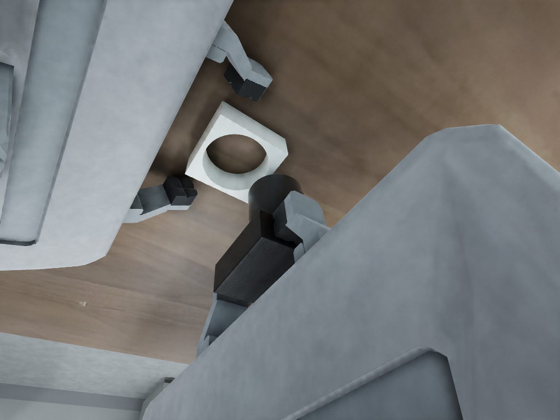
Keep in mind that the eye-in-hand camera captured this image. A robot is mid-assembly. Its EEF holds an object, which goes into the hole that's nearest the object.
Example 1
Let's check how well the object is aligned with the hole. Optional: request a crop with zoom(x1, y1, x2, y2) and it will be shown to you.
zoom(170, 70, 370, 270)
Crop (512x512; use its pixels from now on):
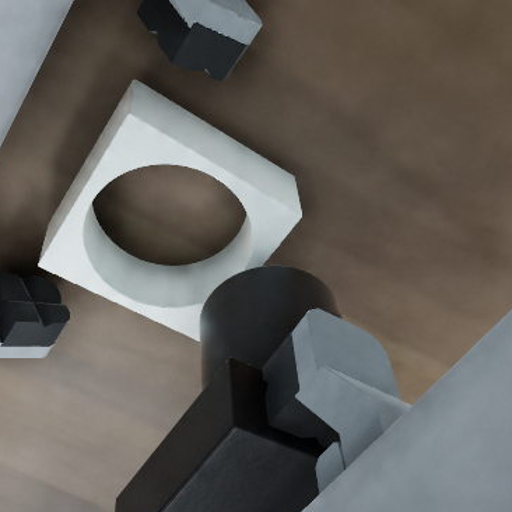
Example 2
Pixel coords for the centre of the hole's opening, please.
(169, 241)
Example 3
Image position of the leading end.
(270, 322)
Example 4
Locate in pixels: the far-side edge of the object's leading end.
(269, 374)
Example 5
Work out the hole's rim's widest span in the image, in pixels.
170 px
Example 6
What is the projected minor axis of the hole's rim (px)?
142 px
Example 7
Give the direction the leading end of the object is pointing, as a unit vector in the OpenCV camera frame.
[-0.10, -0.66, 0.74]
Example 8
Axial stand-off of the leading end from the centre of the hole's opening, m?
0.0097 m
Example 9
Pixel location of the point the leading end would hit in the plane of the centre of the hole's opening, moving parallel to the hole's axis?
(267, 299)
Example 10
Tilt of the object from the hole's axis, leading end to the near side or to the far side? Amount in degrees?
near side, 0.3°
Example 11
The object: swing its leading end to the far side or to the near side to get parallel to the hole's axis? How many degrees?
far side, 0.3°
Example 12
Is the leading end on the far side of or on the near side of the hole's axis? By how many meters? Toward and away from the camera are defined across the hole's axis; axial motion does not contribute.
far side, 0.0192 m
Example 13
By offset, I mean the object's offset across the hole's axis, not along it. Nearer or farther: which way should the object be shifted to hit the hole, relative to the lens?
Nearer
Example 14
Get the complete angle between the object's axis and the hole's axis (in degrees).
0.8°
